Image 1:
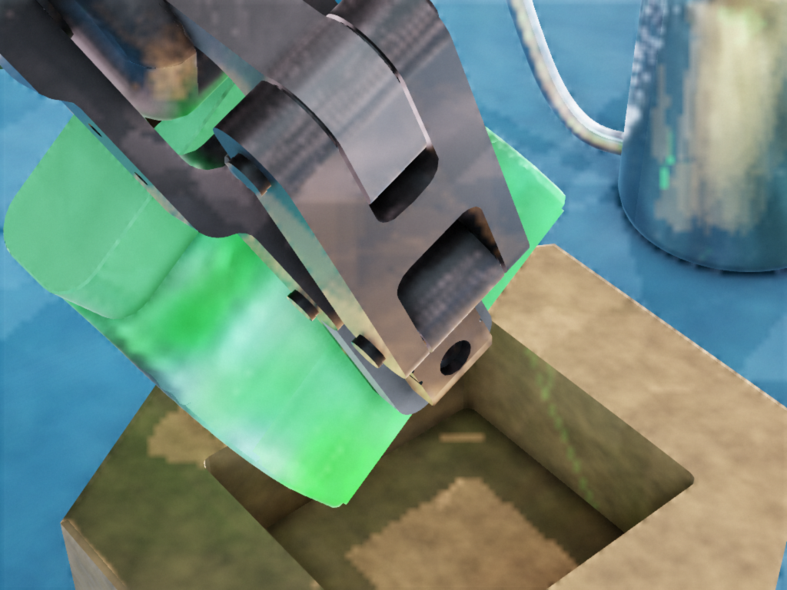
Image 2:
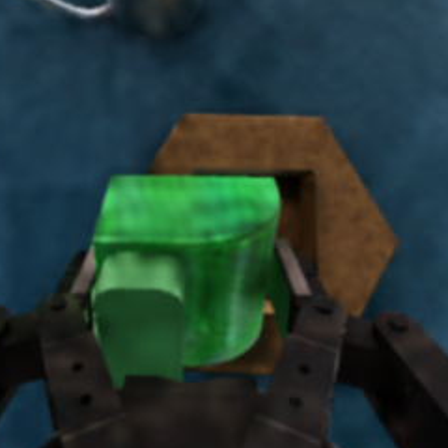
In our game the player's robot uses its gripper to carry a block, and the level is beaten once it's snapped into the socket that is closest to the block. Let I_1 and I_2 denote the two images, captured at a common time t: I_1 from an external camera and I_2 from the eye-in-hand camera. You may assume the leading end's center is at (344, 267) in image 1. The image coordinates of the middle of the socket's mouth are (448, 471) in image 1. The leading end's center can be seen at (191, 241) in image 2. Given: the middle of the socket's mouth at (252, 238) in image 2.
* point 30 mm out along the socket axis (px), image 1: (451, 354)
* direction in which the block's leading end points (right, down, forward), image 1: [0.48, 0.30, 0.82]
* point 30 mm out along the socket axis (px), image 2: (262, 242)
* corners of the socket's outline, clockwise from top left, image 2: (189, 166), (315, 169), (318, 314), (186, 310)
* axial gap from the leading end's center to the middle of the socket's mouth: 30.4 mm
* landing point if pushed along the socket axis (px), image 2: (191, 237)
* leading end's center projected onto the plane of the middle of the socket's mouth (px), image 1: (347, 384)

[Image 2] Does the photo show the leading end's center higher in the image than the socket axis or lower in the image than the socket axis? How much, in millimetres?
higher, 0.6 mm

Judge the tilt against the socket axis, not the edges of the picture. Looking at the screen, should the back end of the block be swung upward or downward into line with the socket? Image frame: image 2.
upward

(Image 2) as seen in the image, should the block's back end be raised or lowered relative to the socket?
it should be raised.

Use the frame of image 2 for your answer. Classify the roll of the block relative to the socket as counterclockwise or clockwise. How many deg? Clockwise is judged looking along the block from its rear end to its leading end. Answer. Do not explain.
0°
